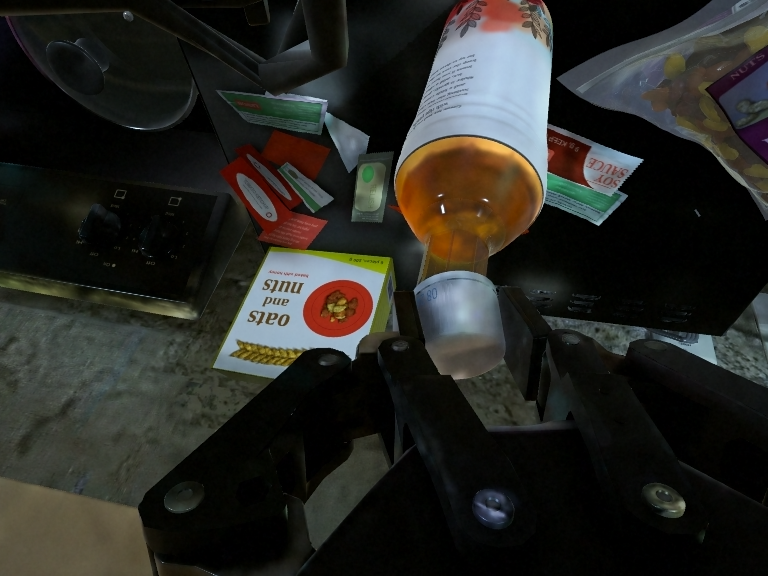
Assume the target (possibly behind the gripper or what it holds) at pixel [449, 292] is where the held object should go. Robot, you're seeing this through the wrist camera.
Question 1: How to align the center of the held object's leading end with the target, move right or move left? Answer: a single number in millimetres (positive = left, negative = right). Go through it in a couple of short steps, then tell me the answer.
Leading end at [452, 299], target at [449, 292]
Gap along the axis ≈ 7.9 mm
Pushed straight on, it lands at [455, 282]
Its miss has a component of 4.7 px right
Scale that way ≈ 2.73 px/mm
Offset = 4.7 / 2.73 = 1.7 mm
Answer: +1.7

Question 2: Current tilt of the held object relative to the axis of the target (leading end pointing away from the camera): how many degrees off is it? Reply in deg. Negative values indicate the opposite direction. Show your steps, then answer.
Leading end at [452, 299]
20 mm back along its center line: [459, 346]
If it were straight, that would be at [445, 347]
The difference has a component of 1.2 px toward the camera
At about 1.6 px/mm, that's 1.2 / 1.6 = 0.7 mm
Its tail end leans asin(0.7 / 20) = 2° that way, so its leading end points away from the camera
Answer: +2

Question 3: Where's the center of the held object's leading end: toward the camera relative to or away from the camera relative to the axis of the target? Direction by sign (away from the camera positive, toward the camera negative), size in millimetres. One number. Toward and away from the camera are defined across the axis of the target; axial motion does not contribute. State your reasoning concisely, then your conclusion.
Leading end at [452, 299], target at [449, 292]
Gap along the axis ≈ 7.9 mm
Pushed straight on, it lands at [455, 282]
Its miss has a component of 10.8 px toward the camera
Scale that way ≈ 1.68 px/mm
Offset = 10.8 / 1.68 = 6.4 mm
Answer: -6.4

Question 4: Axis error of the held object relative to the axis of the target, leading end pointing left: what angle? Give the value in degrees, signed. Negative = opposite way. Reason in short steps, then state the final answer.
Leading end at [452, 299]
20 mm back along its center line: [459, 346]
If it were straight, that would be at [445, 347]
The difference has a component of 13.2 px right
At about 3.07 px/mm, that's 13.2 / 3.07 = 4.3 mm
Its tail end leans asin(4.3 / 20) = 12° that way, so its leading end points left
Answer: +12
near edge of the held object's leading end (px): [456, 270]
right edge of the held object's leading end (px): [496, 298]
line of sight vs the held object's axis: 52 degrees
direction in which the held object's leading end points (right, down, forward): [-0.02, -0.77, 0.64]
